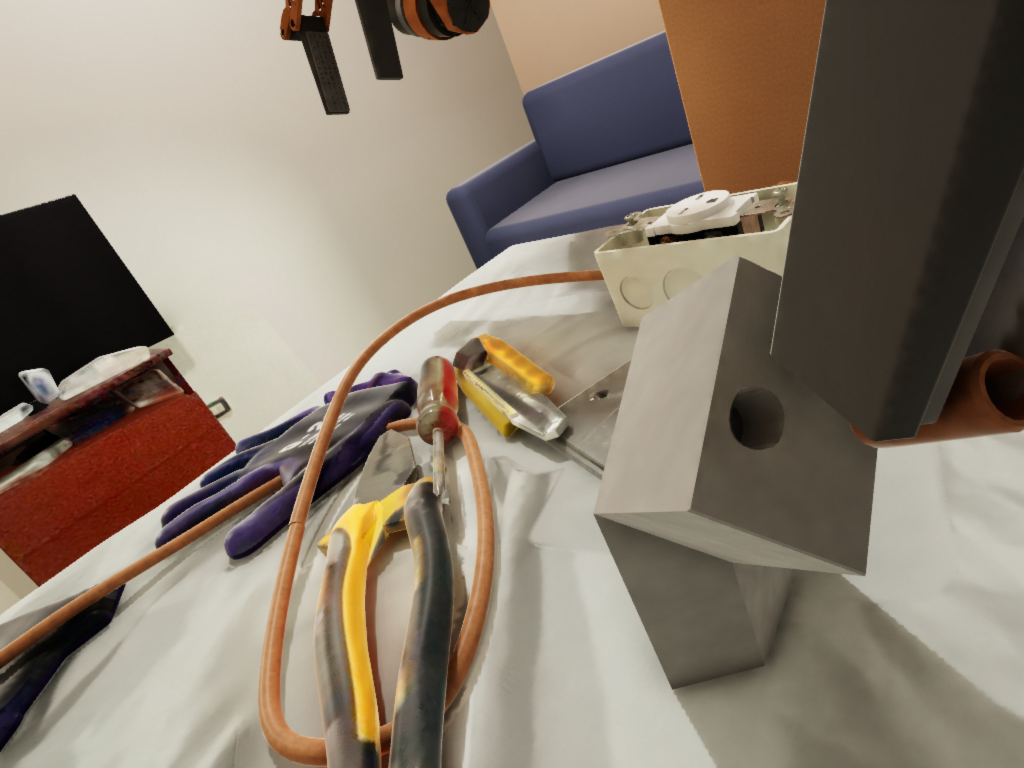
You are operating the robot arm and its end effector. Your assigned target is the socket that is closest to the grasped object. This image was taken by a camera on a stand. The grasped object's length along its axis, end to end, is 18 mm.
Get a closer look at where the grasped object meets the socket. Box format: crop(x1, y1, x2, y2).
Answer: crop(534, 190, 1024, 680)
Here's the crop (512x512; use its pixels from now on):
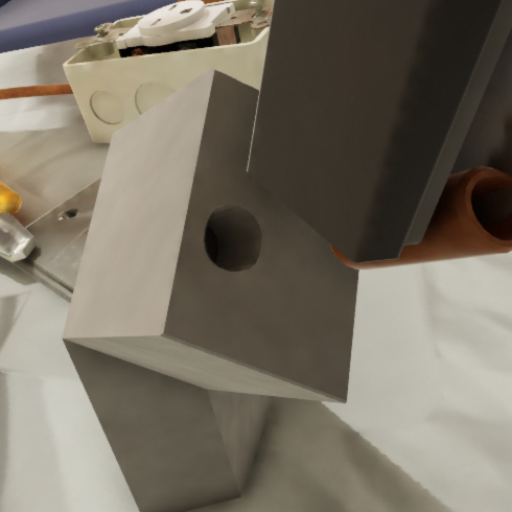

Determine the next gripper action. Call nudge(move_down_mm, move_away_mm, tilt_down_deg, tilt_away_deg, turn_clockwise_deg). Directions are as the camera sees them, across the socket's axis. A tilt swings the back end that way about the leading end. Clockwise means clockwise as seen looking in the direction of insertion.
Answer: nudge(-3.3, 1.5, 0, 7, 0)
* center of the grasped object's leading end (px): [353, 236]
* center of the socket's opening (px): [233, 237]
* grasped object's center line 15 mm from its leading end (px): [472, 212]
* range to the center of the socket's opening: 10.4 cm
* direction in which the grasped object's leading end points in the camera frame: [-0.17, 0.21, 0.96]
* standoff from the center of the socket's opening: 0.0220 m
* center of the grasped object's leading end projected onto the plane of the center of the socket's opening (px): [231, 260]
